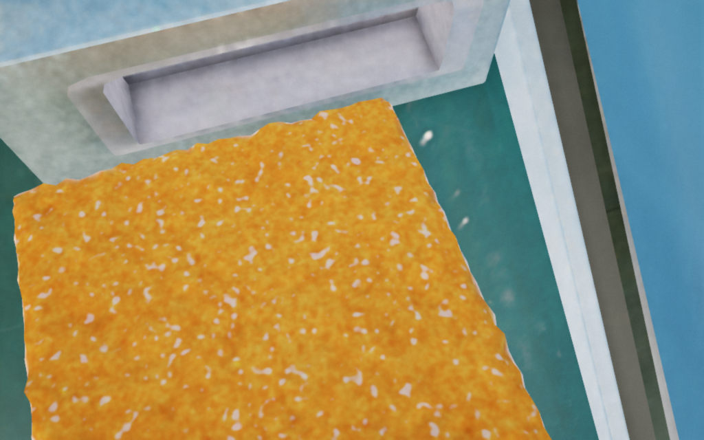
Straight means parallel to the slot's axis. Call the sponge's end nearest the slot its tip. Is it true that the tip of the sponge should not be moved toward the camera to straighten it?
No
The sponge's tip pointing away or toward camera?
away
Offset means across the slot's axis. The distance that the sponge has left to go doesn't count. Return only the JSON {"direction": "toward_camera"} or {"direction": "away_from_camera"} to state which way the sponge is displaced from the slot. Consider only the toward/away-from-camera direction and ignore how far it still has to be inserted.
{"direction": "toward_camera"}
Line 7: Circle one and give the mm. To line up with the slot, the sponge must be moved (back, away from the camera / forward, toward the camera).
Back, away from the camera, 2.8 mm
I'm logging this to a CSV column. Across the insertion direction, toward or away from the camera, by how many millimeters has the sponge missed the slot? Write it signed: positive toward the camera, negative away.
2.8
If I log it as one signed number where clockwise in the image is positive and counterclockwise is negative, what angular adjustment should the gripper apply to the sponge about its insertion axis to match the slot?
-2°
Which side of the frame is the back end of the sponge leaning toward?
Right
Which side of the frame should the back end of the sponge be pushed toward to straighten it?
Left
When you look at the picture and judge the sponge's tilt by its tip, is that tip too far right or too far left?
The tip is too far left.
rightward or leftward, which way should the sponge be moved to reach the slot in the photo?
rightward
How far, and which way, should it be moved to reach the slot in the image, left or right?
18.6 mm right
